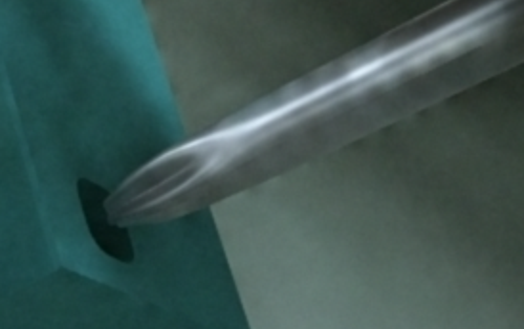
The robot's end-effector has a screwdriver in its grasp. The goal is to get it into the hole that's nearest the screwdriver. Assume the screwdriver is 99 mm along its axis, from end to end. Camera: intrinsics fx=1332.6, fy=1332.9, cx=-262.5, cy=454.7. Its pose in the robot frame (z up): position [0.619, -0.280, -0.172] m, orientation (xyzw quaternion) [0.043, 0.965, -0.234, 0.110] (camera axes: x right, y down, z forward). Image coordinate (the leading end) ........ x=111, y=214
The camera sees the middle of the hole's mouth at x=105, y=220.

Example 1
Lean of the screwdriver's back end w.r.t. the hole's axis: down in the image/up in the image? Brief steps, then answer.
Leading end at x=111, y=214
20 mm back along its center line: x=343, y=99
If it were straight, that would be at x=342, y=90
The difference has a component of 8.6 px down in the image
At about 13.36 px/mm, that's 8.6 / 13.36 = 0.6 mm
Its back end leans asin(0.6 / 20) = 2° that way, so its leading end points up in the image
Answer: Down

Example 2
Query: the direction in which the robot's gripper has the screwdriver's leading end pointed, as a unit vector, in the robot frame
[0.83, -0.05, -0.56]

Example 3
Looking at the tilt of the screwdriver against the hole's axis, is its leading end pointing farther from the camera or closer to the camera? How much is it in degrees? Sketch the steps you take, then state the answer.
If it were straight, the screwdriver would be seen about 69° from end-on
It's seen about 66° from end-on
Its back end leans 69 - 66 = 3° closer to the camera, so its leading end points farther from the camera
Answer: 3° farther

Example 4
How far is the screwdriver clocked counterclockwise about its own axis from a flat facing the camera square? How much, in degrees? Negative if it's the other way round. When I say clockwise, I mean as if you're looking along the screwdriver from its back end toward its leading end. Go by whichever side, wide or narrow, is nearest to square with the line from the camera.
-21

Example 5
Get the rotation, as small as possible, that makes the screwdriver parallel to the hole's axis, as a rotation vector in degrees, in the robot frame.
[2, -1, 3]

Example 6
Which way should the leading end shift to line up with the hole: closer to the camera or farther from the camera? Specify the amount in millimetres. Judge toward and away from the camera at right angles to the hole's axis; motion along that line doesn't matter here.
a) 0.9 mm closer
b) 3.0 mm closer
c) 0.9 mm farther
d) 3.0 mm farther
d

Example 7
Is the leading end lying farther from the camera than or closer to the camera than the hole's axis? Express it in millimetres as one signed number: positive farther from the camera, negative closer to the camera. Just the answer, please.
-3.0

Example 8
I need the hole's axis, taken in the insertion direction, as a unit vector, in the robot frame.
[0.84, 0.00, -0.55]
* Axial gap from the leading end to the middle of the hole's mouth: 1.9 mm
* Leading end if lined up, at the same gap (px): x=124, y=210
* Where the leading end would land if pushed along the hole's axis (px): x=92, y=225
